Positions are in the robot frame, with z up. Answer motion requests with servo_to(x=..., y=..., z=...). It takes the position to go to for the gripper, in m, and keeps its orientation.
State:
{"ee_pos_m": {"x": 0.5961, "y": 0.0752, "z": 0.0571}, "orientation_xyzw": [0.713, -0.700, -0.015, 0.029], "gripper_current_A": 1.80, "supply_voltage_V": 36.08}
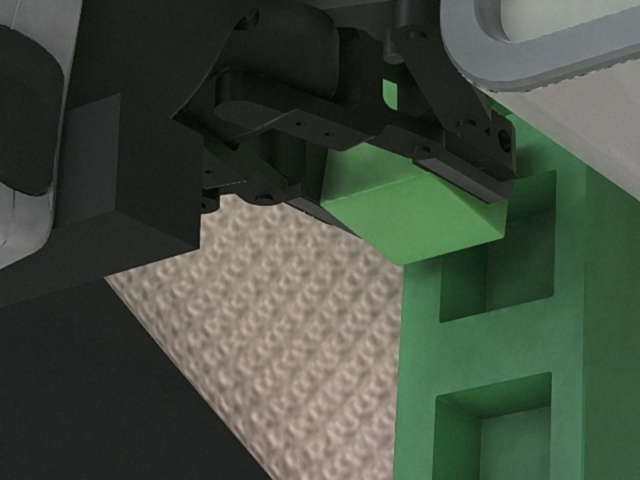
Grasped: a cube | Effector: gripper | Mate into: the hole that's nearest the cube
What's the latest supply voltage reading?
36.08 V
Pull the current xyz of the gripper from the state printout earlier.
{"x": 0.5961, "y": 0.0752, "z": 0.0571}
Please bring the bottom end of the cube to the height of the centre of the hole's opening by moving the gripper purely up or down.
servo_to(x=0.5961, y=0.0752, z=0.0480)
